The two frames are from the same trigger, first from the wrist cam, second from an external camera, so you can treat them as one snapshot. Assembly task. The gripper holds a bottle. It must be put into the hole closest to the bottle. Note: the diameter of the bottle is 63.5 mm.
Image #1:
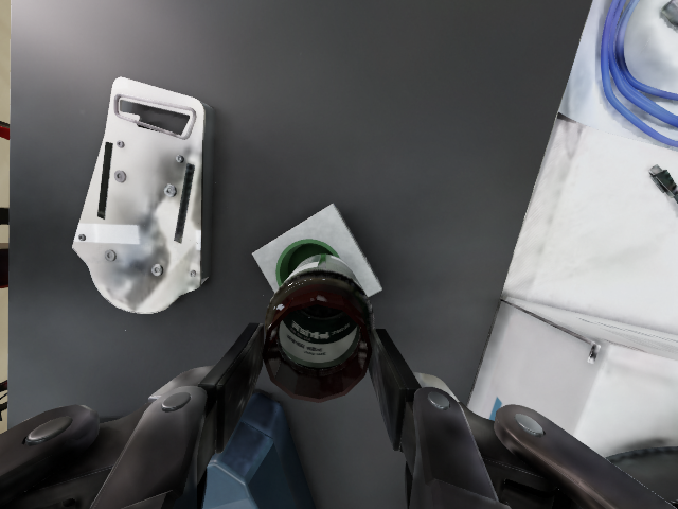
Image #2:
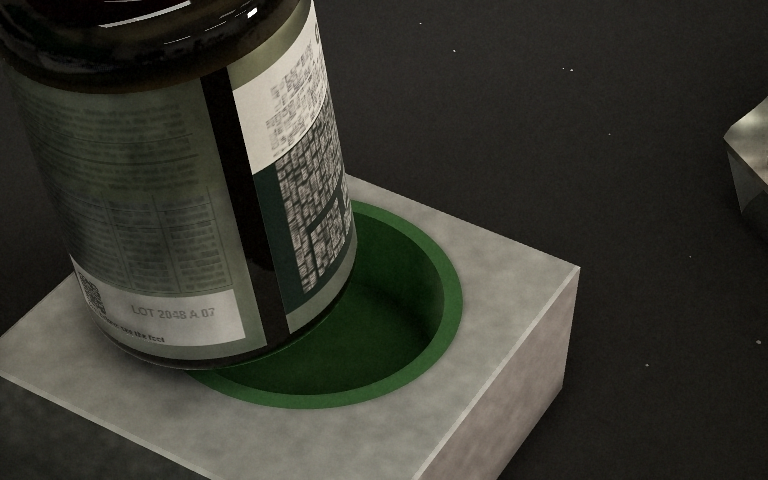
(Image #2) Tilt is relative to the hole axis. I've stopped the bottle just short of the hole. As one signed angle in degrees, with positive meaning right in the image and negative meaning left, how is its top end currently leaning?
-9°
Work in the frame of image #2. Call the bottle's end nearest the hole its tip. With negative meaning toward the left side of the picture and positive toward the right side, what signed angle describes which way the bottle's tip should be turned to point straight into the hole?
-9°
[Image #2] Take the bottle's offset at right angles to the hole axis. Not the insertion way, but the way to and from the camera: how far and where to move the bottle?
1.2 mm closer to the camera
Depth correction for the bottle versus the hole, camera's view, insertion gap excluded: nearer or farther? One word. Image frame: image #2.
nearer
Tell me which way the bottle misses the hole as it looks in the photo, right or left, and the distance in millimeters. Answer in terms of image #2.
Left, 18.7 millimeters
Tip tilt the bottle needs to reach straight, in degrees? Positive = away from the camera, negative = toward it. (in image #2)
-3°
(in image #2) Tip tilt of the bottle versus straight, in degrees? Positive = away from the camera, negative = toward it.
+3°
